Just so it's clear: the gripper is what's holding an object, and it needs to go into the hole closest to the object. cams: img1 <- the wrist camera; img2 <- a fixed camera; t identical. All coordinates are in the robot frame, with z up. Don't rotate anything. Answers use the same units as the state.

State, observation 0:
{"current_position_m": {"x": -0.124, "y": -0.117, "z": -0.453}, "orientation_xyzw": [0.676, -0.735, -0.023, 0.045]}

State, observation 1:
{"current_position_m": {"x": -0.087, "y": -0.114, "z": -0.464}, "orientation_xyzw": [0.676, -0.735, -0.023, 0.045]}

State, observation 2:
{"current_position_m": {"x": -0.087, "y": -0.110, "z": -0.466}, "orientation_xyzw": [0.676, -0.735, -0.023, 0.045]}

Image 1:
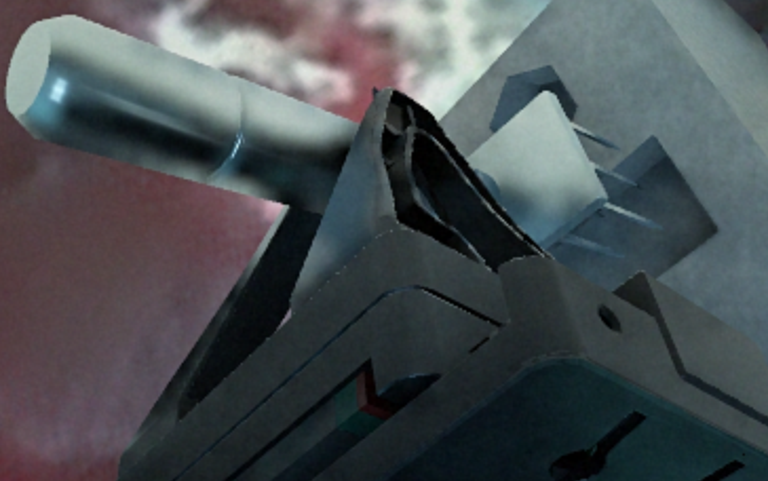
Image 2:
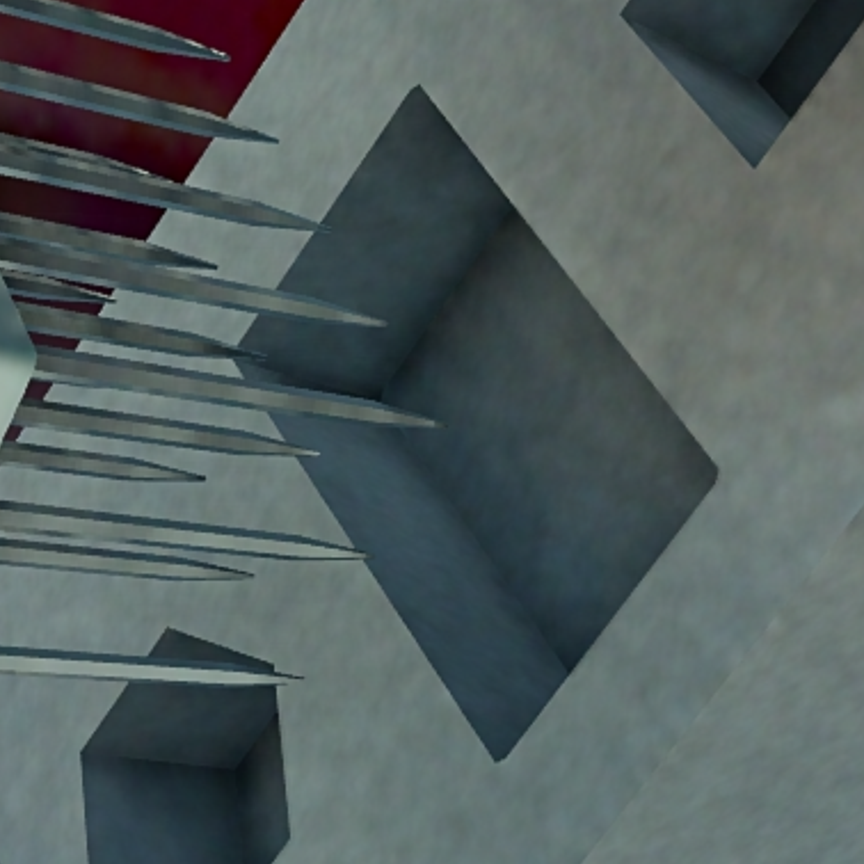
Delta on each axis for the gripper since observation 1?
{"x": 0.000, "y": 0.004, "z": -0.002}
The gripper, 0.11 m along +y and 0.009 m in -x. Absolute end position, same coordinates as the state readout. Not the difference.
{"x": -0.096, "y": 0.000, "z": -0.466}
